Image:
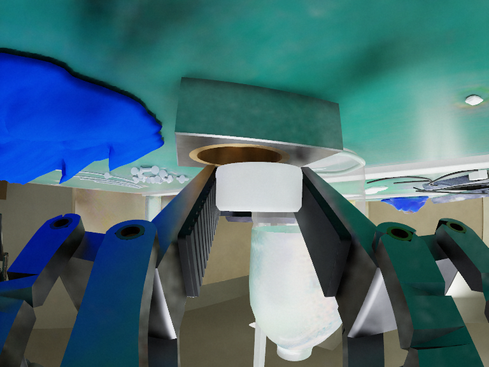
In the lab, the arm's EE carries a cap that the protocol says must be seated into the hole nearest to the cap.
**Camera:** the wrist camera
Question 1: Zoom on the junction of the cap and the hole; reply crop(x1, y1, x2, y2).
crop(160, 60, 370, 270)
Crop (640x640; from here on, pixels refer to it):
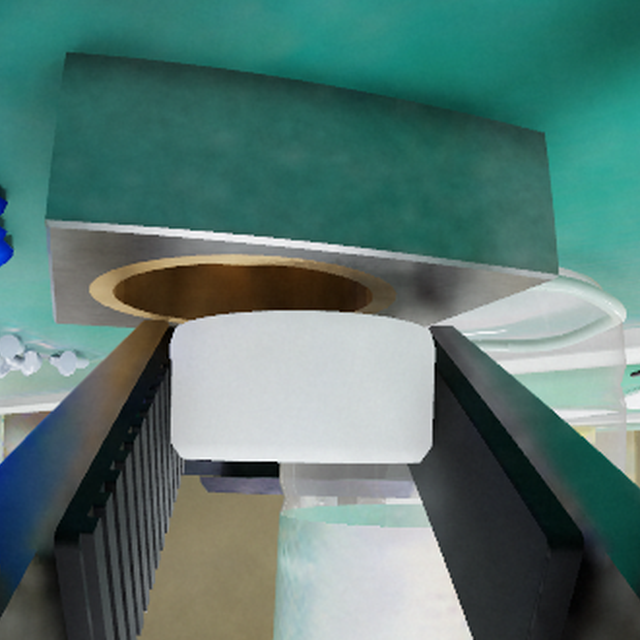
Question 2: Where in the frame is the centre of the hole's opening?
[242, 298]
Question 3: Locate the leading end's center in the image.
[302, 335]
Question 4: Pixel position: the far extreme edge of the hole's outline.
[247, 323]
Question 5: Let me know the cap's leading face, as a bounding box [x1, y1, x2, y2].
[171, 310, 432, 353]
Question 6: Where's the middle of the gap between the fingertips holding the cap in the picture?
[297, 389]
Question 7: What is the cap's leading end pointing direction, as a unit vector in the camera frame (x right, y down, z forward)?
[0.02, -0.99, 0.11]
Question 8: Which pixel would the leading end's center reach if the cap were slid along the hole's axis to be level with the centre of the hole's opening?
[303, 295]
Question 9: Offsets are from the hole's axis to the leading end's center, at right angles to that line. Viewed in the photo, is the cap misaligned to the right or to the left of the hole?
Right
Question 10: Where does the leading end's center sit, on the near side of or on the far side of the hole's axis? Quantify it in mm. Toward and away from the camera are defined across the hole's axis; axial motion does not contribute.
2.6 mm to the near side
